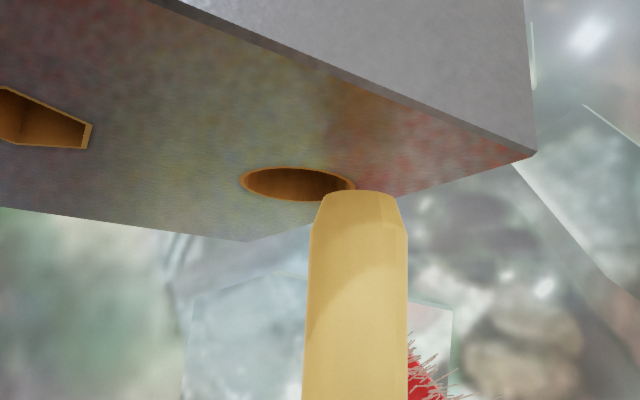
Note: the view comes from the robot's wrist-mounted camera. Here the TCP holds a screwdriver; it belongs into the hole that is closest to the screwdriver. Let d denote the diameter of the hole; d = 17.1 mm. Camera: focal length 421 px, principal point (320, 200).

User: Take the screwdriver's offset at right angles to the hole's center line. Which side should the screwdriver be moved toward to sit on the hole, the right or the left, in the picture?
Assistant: left

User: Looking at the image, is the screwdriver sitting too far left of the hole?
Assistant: No

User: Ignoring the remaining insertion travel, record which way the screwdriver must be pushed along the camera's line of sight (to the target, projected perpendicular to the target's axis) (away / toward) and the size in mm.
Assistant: Away, 8.2 mm

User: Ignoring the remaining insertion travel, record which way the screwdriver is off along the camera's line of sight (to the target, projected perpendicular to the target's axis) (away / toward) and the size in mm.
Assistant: Toward, 8.2 mm

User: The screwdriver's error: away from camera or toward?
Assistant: Toward the camera.
